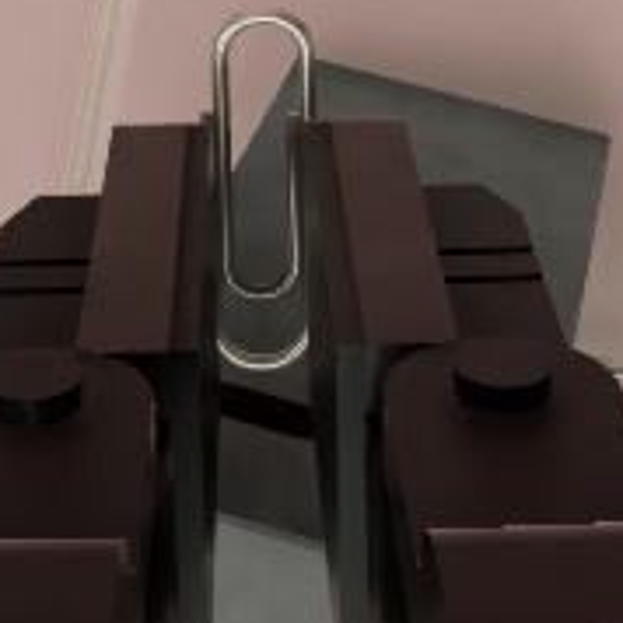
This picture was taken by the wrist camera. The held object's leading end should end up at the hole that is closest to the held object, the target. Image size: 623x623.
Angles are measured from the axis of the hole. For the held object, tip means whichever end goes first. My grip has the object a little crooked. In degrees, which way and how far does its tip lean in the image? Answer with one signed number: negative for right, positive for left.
-11°

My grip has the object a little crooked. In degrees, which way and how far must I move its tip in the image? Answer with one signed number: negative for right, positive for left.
11°

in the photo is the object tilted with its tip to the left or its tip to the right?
right

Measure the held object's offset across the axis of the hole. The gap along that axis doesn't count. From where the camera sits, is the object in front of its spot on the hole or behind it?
in front

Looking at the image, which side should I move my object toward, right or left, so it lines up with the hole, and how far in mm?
Left, 0.7 mm

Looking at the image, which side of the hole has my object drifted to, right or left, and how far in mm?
Right, 0.7 mm

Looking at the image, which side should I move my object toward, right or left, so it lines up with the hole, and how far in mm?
Left, 0.7 mm

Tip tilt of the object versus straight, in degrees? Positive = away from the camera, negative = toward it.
+3°

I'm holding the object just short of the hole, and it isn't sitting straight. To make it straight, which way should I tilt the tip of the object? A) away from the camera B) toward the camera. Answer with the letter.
B

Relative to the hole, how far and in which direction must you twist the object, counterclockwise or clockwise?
Twist it 16° clockwise.

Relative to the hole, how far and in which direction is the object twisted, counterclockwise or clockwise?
It's twisted 16° counterclockwise.

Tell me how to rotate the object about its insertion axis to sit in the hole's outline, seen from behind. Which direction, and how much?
Clockwise, 16 degrees
